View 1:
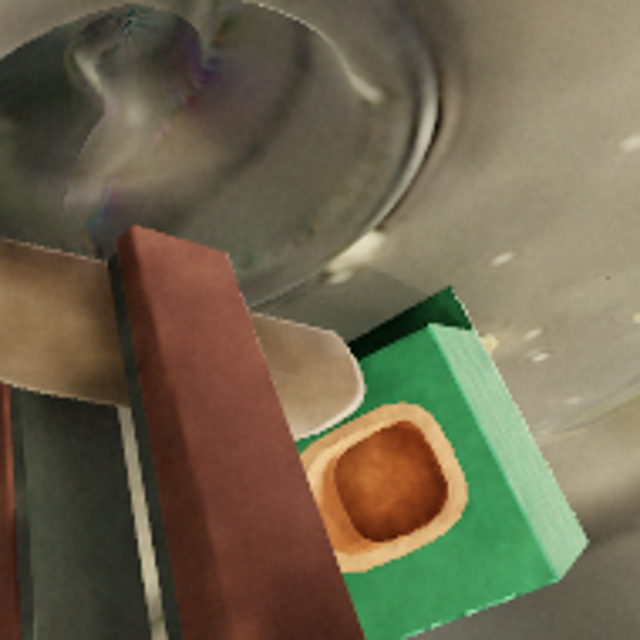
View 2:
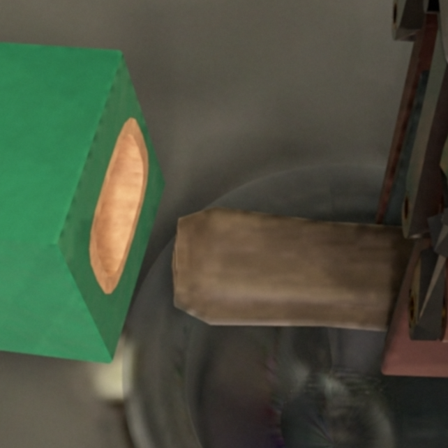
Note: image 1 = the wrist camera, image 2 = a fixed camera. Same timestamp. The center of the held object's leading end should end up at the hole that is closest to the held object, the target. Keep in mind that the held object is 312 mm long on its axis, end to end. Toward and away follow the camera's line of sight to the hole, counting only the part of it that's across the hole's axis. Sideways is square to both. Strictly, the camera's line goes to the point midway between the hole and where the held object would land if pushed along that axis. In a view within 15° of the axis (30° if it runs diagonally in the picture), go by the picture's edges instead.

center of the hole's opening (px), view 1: [373, 486]
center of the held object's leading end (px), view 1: [329, 394]
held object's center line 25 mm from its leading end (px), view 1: [243, 372]
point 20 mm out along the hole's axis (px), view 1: [334, 498]
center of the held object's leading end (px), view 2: [171, 261]
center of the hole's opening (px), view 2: [120, 204]
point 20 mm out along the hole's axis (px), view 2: [216, 214]
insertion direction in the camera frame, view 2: [-0.97, -0.08, 0.23]
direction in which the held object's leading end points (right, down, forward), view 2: [-0.99, -0.08, -0.09]
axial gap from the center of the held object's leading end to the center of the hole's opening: 7.9 mm
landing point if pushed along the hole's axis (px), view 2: [135, 257]
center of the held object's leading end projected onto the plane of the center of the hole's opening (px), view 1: [344, 393]
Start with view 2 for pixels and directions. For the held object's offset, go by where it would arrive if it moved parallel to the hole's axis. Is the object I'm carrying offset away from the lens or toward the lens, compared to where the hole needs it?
It's offset away from the lens.
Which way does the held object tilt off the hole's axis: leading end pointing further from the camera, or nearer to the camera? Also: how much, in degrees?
nearer, 18 deg
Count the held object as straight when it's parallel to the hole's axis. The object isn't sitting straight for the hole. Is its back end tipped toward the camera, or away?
Away
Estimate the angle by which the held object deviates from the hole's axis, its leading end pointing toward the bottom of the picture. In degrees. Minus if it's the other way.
1
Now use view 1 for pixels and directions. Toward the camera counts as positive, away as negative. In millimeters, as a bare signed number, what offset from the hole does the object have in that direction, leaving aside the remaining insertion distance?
-1.8
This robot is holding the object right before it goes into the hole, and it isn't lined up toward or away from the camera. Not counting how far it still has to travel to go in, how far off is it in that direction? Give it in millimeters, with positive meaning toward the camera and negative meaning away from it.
-1.8 mm
